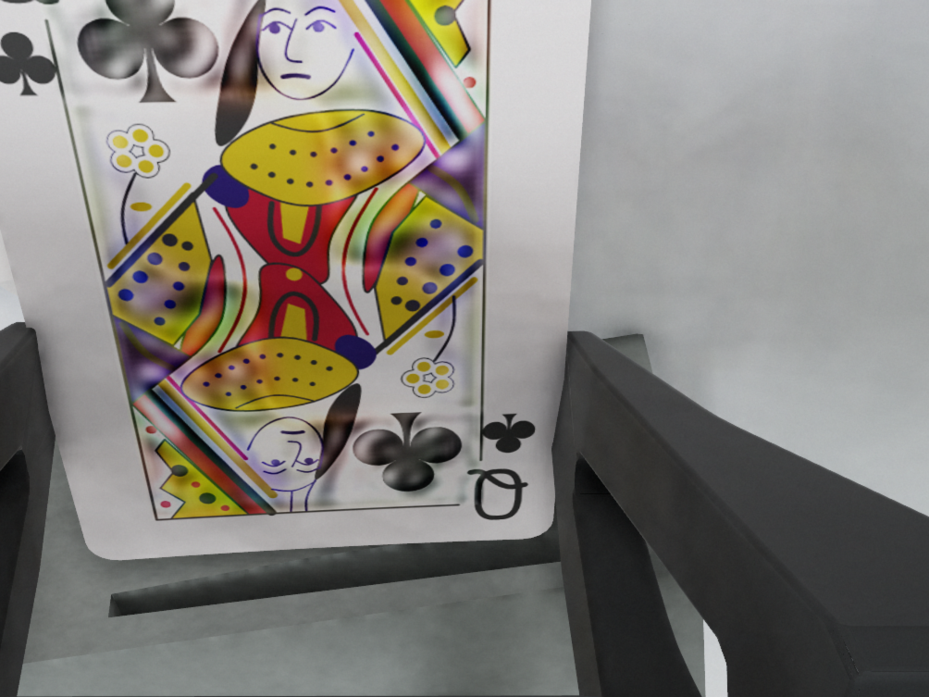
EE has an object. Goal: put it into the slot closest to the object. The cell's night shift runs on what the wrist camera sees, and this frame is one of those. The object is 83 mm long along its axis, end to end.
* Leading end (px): (322, 548)
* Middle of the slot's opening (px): (339, 570)
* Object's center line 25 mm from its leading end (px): (306, 394)
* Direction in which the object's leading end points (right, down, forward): [0.02, 0.71, 0.71]
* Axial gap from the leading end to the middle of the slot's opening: 10.8 mm
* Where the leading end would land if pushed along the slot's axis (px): (340, 603)
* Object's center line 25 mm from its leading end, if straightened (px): (273, 398)
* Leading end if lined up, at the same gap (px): (321, 514)
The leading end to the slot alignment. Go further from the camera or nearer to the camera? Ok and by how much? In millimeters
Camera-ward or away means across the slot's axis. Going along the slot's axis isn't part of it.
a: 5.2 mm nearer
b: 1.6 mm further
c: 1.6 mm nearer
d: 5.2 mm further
d
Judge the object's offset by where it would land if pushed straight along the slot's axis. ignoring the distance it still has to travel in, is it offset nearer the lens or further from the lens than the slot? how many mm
nearer the lens, 5.2 mm
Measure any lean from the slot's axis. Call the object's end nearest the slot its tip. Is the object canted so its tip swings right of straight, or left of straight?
Left
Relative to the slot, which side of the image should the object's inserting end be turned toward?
Right
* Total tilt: 8.2°
